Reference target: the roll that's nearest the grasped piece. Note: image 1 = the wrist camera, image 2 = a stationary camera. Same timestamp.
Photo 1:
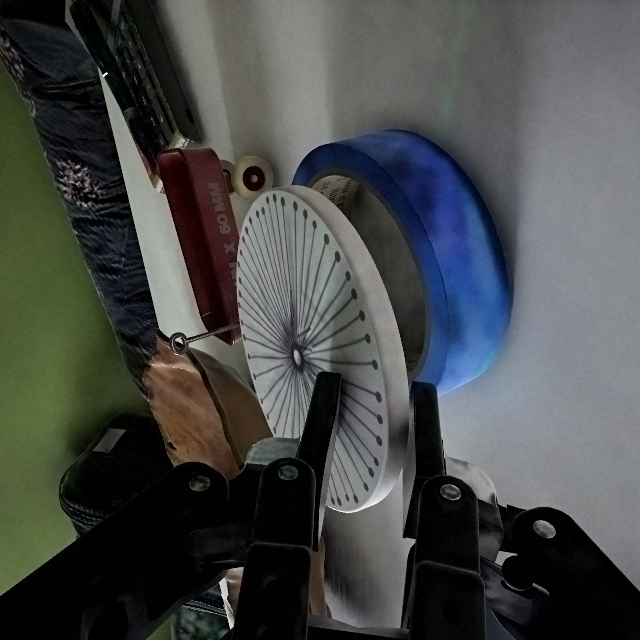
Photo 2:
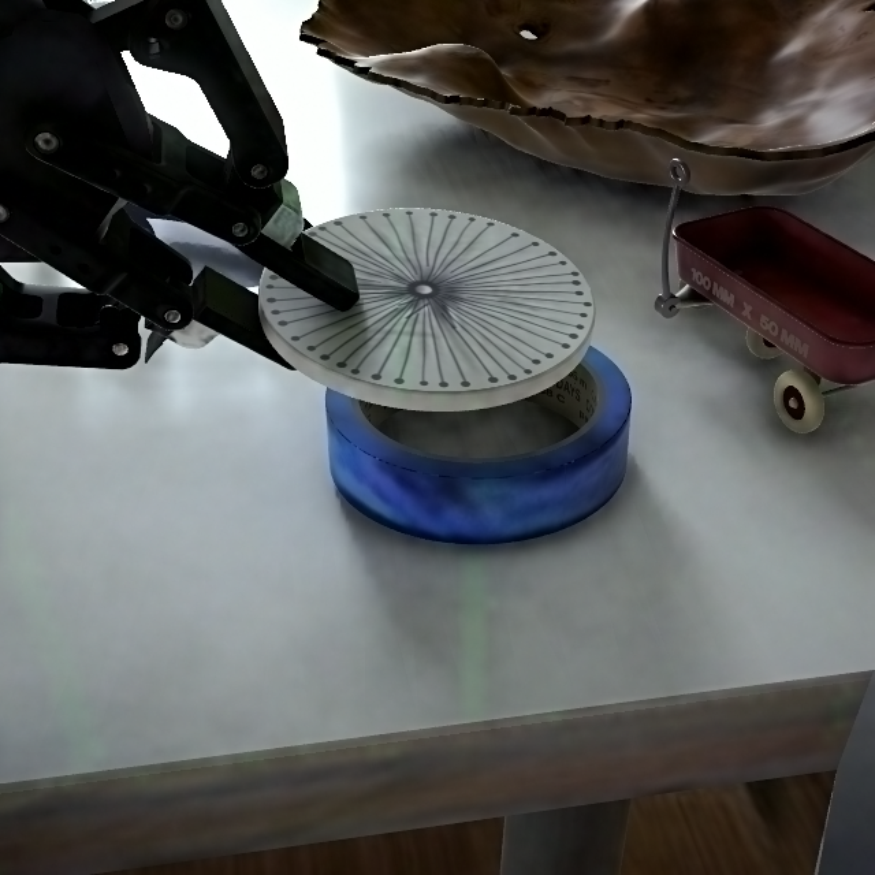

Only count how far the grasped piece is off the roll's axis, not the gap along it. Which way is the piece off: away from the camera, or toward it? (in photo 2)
away
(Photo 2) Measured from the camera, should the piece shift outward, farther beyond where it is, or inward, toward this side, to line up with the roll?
Inward
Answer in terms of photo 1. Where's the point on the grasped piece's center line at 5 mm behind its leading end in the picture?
(303, 350)
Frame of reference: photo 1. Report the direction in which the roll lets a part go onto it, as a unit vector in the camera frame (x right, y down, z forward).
[0.85, -0.33, 0.42]
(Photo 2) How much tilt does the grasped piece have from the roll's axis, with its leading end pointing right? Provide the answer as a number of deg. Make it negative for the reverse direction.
-5
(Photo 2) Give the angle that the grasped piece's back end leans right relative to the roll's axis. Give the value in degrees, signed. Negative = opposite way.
+5
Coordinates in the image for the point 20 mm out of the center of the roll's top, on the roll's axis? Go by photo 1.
(305, 300)
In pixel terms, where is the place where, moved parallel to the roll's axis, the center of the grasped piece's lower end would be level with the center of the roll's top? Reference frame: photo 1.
(379, 321)
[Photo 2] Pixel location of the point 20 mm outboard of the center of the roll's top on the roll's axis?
(478, 335)
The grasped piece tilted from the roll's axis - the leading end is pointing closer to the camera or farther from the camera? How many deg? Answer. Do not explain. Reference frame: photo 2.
Farther, 5°
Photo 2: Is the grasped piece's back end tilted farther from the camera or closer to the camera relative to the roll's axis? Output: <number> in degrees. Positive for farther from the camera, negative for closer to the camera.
-5
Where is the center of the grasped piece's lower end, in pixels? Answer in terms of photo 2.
(426, 312)
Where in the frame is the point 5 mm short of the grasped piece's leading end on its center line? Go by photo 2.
(427, 299)
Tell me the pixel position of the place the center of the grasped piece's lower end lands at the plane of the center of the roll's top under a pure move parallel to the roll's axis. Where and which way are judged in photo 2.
(427, 381)
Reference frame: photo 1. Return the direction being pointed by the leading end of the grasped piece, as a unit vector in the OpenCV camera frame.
[0.88, -0.21, 0.43]
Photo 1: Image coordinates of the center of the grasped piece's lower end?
(317, 347)
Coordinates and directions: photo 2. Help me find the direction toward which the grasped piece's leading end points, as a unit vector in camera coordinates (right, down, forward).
[-0.07, 0.78, 0.62]
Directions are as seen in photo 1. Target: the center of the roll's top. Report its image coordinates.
(354, 282)
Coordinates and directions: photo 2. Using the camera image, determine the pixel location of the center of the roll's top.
(478, 391)
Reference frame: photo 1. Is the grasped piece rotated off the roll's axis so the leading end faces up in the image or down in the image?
Down
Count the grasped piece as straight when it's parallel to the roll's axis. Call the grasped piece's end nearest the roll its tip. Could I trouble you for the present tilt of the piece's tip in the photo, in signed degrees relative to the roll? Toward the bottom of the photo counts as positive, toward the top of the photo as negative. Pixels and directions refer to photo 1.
+7°
